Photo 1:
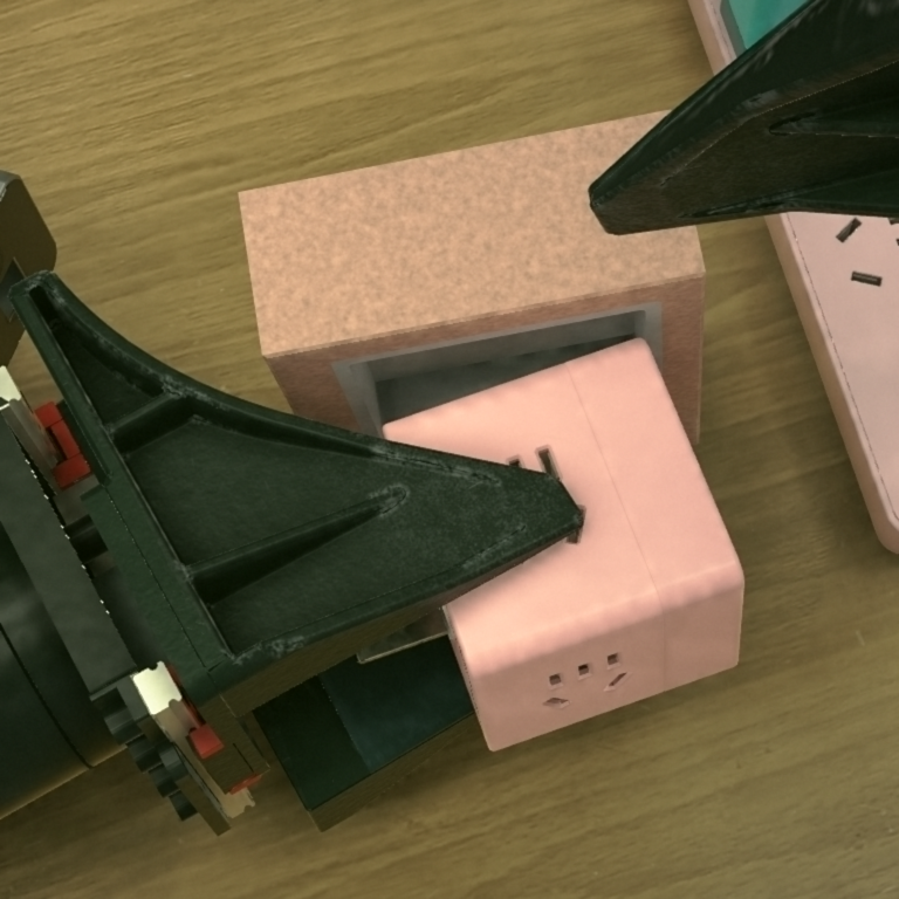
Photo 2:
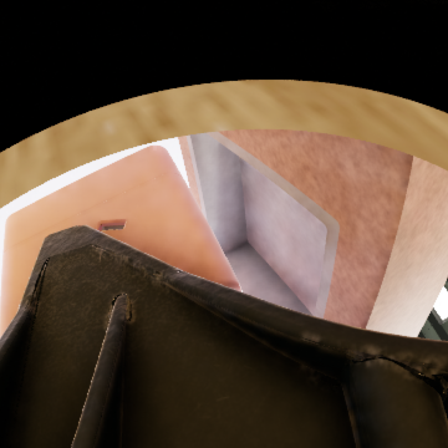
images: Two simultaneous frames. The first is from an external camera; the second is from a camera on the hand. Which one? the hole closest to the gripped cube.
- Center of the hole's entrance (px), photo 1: (507,384)
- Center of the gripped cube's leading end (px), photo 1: (519,431)
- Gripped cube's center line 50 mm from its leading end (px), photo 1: (597,632)
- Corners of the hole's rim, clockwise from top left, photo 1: (348,364), (645,309), (648,401), (385,450)
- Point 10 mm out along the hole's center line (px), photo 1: (515,426)
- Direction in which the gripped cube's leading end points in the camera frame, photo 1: [-0.32, -0.85, 0.41]
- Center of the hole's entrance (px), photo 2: (251,248)
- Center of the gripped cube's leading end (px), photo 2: (218,262)
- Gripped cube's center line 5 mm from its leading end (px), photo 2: (203,268)
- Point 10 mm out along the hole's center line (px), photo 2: (223,262)
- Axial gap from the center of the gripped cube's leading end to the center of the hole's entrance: 11.3 mm
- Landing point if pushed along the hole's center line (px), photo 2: (249,246)
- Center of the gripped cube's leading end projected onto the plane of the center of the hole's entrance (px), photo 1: (510,383)
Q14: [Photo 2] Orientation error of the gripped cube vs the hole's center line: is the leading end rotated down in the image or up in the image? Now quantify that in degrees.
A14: Down, 3°
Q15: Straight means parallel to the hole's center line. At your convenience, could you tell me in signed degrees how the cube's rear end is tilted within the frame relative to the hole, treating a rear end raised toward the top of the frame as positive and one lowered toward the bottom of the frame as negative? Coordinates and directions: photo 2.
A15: +3°
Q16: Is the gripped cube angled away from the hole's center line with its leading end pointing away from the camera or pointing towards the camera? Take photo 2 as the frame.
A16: Towards
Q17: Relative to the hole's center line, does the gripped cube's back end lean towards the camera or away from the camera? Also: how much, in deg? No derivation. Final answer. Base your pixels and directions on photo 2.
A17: Away, 12°
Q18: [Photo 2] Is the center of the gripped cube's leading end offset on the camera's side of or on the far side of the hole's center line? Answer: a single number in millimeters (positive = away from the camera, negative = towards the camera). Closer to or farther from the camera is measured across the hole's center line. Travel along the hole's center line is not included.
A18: 0.5
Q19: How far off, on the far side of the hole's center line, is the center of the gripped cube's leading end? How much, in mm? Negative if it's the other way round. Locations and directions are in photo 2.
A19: 0.5
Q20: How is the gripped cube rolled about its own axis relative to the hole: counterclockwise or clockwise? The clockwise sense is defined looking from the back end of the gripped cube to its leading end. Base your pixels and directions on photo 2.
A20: Clockwise
